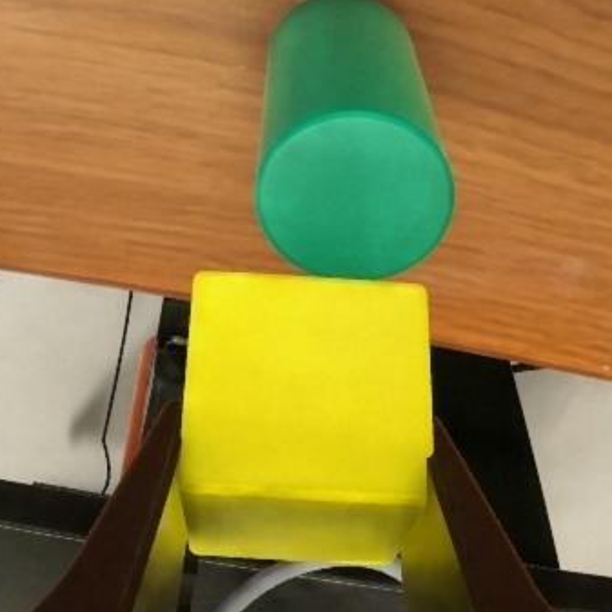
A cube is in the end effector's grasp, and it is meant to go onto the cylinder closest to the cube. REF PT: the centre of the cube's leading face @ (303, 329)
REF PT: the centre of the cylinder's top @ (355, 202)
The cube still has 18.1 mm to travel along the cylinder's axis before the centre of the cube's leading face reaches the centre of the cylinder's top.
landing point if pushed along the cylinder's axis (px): (304, 257)
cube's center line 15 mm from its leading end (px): (299, 432)

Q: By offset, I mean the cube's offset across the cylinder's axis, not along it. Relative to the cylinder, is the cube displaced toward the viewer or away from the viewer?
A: Away from the viewer

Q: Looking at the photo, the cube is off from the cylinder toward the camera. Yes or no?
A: No

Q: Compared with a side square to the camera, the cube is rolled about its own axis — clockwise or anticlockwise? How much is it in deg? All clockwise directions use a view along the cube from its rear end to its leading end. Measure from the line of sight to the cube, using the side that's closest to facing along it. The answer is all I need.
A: 2.8° clockwise

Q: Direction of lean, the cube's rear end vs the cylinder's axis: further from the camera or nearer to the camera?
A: further

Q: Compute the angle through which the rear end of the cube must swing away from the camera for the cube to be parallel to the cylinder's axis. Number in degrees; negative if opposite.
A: -25.2
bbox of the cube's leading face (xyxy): [193, 265, 428, 382]
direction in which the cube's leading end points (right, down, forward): [0.06, -0.93, 0.35]
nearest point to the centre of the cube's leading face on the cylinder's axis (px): (360, 270)
